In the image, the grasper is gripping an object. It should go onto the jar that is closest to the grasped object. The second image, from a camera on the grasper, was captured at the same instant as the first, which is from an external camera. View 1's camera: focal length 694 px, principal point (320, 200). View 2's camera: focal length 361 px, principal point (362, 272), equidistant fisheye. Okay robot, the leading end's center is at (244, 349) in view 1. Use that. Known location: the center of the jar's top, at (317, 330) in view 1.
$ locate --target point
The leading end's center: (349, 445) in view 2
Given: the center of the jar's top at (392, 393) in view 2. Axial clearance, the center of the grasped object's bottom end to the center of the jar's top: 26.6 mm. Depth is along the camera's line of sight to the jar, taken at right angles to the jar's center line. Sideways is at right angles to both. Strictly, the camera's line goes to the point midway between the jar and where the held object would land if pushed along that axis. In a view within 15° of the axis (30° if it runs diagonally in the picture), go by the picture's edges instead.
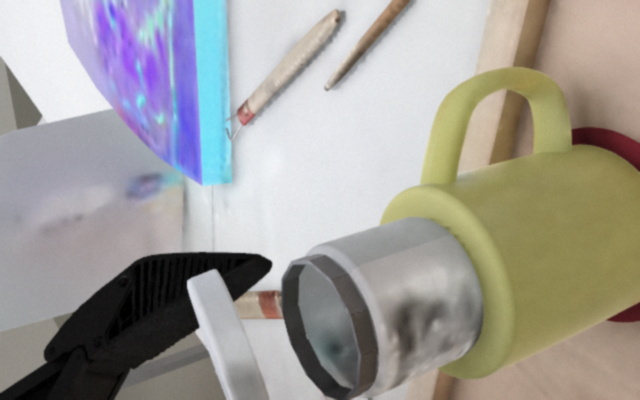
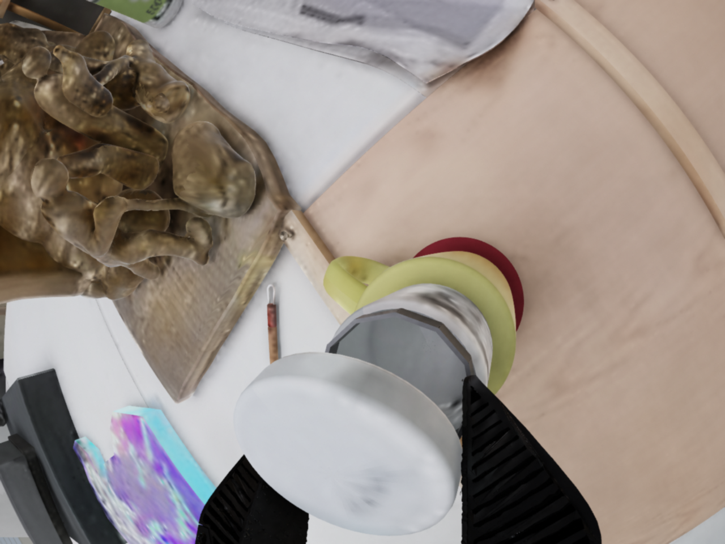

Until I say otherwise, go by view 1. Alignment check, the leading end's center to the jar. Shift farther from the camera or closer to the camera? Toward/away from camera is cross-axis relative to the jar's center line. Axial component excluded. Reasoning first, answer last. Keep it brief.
View 1: leading end at (244, 349), jar at (317, 330)
View 2: leading end at (349, 445), jar at (392, 393)
Let g be the gap along the axis, d the offset away from view 1's camera, and s the offset downward in view 1
s ≈ -2.7 mm
In view 1 it looks 25.9 mm out along the axis: 0.9 g + 0.44 d = 25.9
In view 2 it looks 17.9 mm out along the axis: 0.5 g + 0.75 d - 0.44 s = 17.9
Solving: g = 26.5 mm, d = 4.6 mm
=> closer

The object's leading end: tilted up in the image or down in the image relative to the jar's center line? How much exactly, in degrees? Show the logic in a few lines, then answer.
Leading end at (244, 349)
10 mm back along its center line: (217, 360)
If it were straight, that would be at (218, 359)
The difference has a component of 0.8 px down in the image
At about 2.98 px/mm, that's 0.8 / 2.98 = 0.3 mm
Its back end leans asin(0.3 / 10) = 2° that way, so its leading end points up in the image
=> up, 2°

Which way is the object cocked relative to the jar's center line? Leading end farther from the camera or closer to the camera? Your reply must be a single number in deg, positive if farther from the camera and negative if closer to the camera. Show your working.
If it were straight, the object would be seen about 70° from end-on
It's seen about 86° from end-on
Its back end leans 86 - 70 = 16° farther from the camera, so its leading end points closer to the camera
=> -16
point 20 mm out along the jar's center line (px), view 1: (268, 348)
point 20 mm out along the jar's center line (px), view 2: (368, 422)
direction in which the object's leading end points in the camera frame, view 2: [0.35, -0.36, 0.86]
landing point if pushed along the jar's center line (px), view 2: (383, 404)
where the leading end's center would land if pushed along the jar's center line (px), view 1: (309, 325)
